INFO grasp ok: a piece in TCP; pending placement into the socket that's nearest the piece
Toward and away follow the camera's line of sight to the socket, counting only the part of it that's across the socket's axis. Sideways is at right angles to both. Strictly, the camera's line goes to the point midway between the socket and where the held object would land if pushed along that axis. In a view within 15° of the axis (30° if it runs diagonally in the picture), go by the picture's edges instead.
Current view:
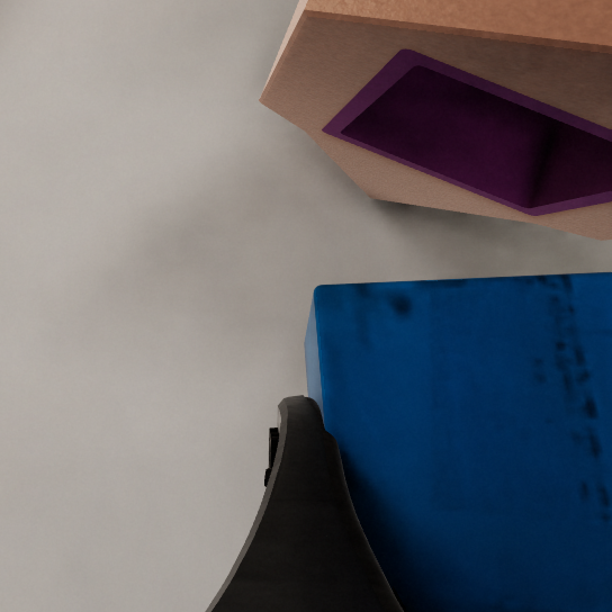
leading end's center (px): (435, 311)
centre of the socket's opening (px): (482, 149)
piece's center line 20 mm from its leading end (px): (451, 420)
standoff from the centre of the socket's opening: 35 mm
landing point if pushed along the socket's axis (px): (495, 143)
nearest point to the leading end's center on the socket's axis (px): (423, 310)
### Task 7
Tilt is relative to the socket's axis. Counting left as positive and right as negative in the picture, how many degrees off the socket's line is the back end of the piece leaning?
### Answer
-26°
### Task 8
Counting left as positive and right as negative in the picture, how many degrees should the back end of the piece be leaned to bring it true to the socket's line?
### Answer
26°
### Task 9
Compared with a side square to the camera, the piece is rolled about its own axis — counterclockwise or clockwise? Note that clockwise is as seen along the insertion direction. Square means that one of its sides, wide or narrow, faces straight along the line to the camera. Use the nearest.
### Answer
clockwise
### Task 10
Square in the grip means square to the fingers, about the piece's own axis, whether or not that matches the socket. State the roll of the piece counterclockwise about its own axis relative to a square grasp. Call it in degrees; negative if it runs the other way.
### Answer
6
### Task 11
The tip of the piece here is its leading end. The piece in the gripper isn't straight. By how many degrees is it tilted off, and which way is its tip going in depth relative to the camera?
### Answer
7°, tip away from the camera
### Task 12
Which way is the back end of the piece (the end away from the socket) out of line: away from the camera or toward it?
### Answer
Toward it
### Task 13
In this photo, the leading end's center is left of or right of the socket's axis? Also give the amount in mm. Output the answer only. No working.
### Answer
2 mm right
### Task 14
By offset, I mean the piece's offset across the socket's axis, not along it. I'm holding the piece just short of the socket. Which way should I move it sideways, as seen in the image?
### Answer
Left.
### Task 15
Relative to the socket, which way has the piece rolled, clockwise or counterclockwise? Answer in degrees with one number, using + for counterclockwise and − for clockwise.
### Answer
13
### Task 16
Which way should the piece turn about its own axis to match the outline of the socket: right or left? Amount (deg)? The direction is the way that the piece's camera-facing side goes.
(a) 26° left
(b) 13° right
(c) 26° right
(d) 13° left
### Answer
b
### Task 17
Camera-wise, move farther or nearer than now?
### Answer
Farther
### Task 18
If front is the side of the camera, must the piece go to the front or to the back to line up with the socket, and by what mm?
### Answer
To the back, 5 mm.
